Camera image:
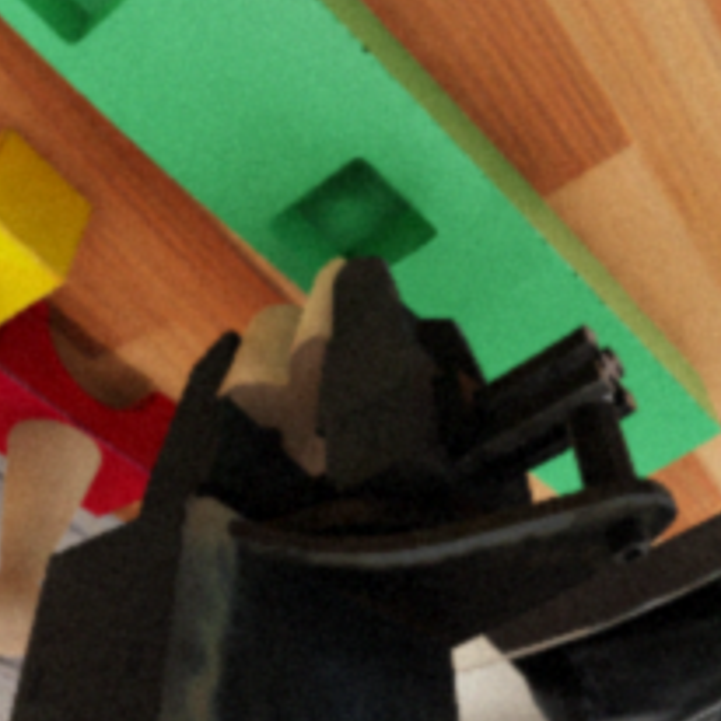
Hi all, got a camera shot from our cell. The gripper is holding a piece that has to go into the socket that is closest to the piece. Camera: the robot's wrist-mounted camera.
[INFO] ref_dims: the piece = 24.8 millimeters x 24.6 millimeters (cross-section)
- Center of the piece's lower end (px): [335, 331]
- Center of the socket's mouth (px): [351, 229]
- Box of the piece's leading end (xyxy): [245, 252, 428, 401]
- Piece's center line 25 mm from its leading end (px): [312, 413]
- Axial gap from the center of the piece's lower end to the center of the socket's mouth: 21 mm

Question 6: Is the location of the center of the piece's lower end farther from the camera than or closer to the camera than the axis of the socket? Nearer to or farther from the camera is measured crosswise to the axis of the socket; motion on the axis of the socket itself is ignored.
Farther

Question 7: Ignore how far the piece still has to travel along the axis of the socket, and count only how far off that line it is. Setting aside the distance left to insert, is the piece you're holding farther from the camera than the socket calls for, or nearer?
Farther

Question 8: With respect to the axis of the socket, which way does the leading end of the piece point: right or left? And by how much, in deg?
Right, 9 degrees

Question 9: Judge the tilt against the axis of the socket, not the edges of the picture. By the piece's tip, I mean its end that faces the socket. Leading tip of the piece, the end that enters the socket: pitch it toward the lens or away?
Toward the lens
